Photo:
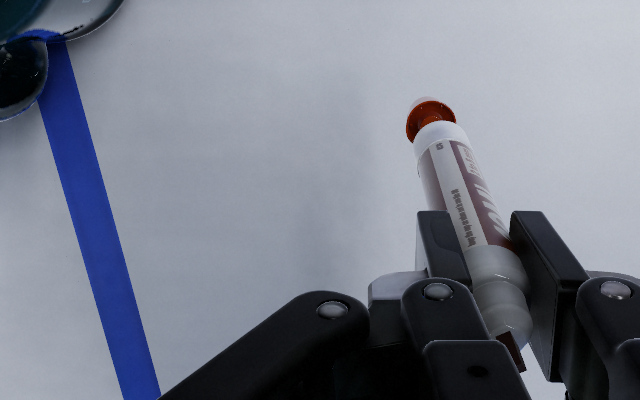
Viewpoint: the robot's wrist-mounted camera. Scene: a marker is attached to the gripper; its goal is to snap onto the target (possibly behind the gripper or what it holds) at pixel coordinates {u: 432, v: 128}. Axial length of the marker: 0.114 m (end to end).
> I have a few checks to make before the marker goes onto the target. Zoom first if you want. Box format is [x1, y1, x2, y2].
[390, 80, 490, 180]
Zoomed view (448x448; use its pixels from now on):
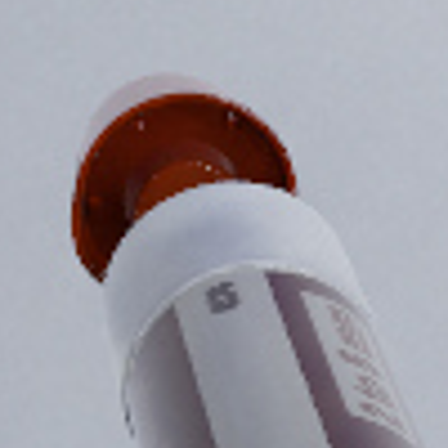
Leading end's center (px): [225, 298]
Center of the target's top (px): [191, 216]
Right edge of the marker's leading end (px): [350, 297]
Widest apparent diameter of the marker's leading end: 253 px
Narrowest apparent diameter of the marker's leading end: 229 px
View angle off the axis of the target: 11.8°
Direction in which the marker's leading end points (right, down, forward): [0.02, -0.43, 0.90]
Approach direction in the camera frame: [0.06, -0.28, 0.96]
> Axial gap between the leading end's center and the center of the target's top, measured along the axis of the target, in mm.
Hard to tell when looking along the axis: about 28 to 56 mm. A side view would settle it.
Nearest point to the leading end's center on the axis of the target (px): [226, 298]
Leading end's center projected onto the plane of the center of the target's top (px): [190, 215]
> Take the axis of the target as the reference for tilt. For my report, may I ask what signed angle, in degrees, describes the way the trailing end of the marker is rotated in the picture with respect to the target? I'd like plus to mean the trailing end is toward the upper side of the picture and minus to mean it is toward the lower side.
-8.9°
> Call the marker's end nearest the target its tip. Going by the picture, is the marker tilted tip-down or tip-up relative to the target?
tip-up
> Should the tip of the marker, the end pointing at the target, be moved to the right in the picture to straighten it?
Yes
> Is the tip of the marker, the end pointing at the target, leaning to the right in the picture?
No
